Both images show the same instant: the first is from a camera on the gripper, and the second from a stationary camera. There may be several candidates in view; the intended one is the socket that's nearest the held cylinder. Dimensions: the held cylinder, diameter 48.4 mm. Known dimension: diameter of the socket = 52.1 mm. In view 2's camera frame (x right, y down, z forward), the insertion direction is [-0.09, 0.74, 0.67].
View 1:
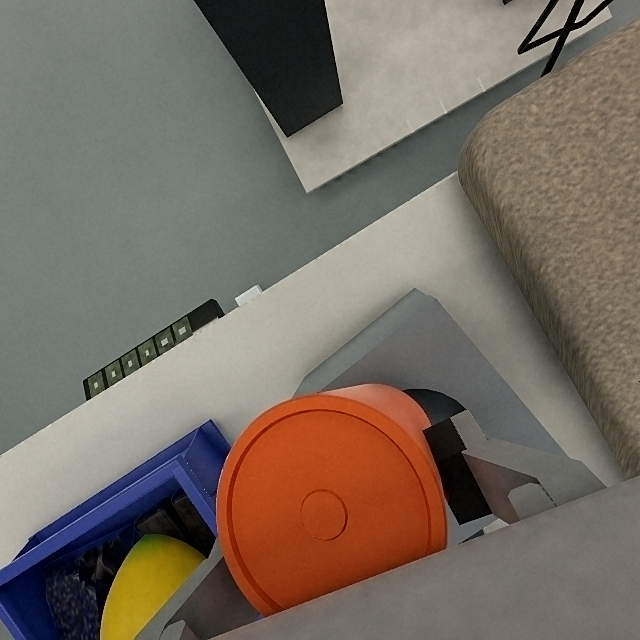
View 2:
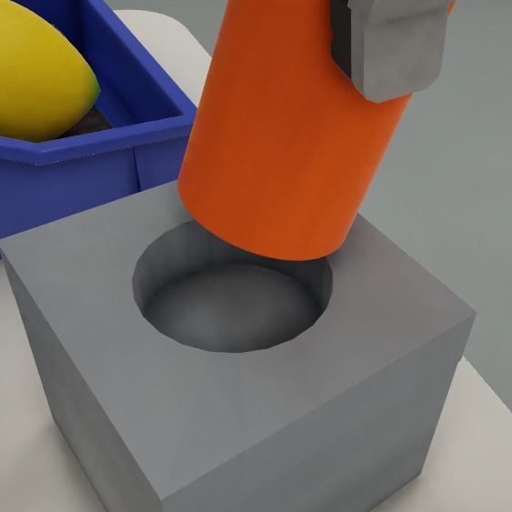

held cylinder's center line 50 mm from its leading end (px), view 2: (327, 35)
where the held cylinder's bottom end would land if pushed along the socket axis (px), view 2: (263, 232)
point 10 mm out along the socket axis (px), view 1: (421, 458)
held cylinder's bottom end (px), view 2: (263, 205)
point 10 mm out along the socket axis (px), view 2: (234, 248)
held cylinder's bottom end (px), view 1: (374, 443)
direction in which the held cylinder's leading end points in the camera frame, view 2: [-0.36, 0.76, 0.54]
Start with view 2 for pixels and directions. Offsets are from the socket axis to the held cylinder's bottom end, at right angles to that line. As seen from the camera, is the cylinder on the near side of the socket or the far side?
far
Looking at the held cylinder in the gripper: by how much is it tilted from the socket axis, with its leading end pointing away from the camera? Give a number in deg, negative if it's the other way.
-6
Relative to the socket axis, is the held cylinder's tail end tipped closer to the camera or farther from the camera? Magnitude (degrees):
farther, 6 deg
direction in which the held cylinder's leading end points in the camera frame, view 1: [0.25, 0.13, 0.96]
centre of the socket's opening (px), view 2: (234, 276)
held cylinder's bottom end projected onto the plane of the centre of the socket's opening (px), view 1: (374, 433)
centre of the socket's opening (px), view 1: (418, 447)
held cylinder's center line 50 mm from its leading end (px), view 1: (353, 472)
